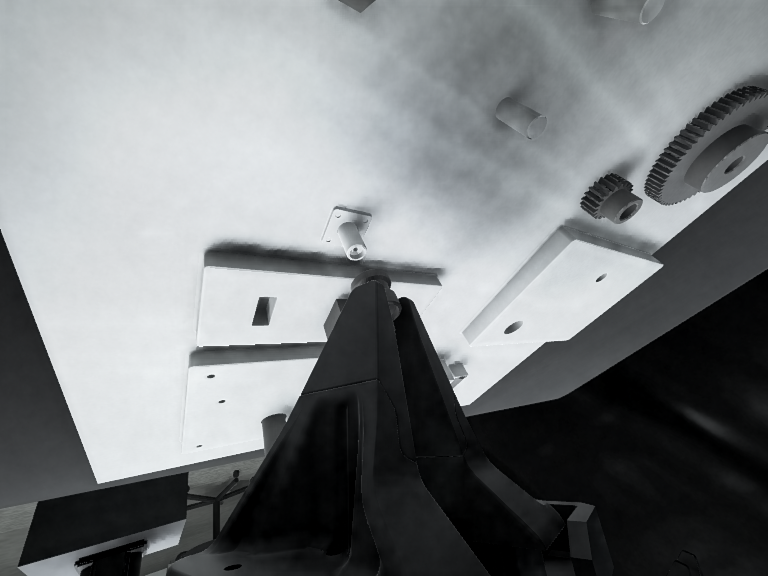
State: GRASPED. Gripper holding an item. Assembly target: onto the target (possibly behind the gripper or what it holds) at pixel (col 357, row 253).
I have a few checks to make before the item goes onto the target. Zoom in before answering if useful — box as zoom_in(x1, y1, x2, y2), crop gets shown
zoom_in(310, 220, 410, 320)
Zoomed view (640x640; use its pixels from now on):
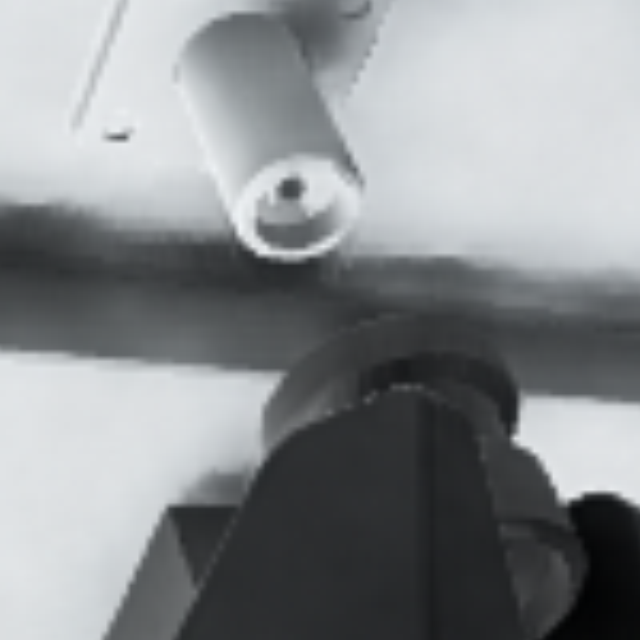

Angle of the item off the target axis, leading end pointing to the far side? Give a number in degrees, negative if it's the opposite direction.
0

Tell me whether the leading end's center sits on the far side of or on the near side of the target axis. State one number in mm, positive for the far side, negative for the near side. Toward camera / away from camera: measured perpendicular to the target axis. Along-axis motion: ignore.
1.7

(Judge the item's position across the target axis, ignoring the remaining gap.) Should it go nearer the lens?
Yes

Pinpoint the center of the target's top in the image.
x=302, y=211

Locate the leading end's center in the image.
x=382, y=402

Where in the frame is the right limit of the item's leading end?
x=501, y=351

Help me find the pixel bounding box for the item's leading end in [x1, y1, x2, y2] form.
[256, 307, 503, 489]

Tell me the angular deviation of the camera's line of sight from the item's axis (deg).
51°

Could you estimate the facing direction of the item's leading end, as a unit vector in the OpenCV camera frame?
[-0.33, -0.72, 0.61]

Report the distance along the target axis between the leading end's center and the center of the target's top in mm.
15.1 mm

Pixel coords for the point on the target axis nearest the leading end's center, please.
x=380, y=382

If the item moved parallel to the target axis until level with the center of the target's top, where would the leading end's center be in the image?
x=306, y=231
